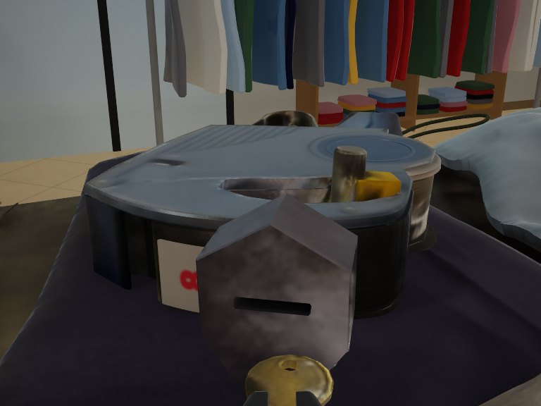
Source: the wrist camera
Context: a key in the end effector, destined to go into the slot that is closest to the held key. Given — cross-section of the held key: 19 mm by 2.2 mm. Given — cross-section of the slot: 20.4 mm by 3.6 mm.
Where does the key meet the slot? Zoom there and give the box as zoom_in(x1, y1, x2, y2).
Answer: zoom_in(170, 146, 430, 406)
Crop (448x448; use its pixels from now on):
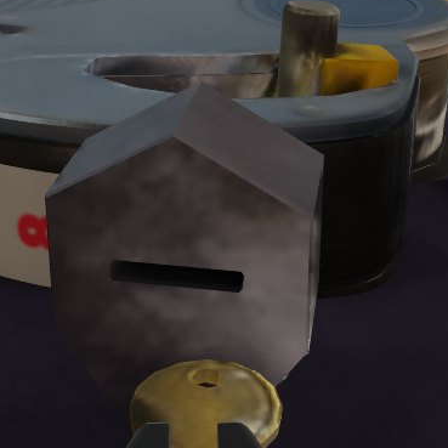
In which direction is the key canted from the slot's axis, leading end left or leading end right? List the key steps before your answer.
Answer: Leading end at (204, 364)
10 mm back along its center line: (203, 414)
If it were straight, that would be at (190, 412)
The difference has a component of 12.9 px right
At about 8.18 px/mm, that's 12.9 / 8.18 = 1.6 mm
Its rear end leans asin(1.6 / 10) = 9° that way, so its leading end points left
Final answer: left
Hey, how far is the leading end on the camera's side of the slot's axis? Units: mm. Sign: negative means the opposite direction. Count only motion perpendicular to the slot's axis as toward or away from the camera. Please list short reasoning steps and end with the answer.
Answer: Leading end at (204, 364), slot at (175, 276)
Gap along the axis ≈ 17.4 mm
Pushed straight in, it lands at (225, 295)
Its miss has a component of 0.7 px away from the camera
Scale that way ≈ 5.73 px/mm
Offset = 0.7 / 5.73 = 0.1 mm
Final answer: -0.1
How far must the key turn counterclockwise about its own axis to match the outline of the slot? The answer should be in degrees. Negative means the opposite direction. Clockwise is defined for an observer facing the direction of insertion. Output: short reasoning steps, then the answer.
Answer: Across its leading end, its midline runs from (167, 364) to (243, 364)
Matched to the slot, that would run from (167, 364) to (243, 365)
So it's rolled about 1° counterclockwise
Final answer: -1
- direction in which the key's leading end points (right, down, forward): [0.05, -0.36, 0.93]
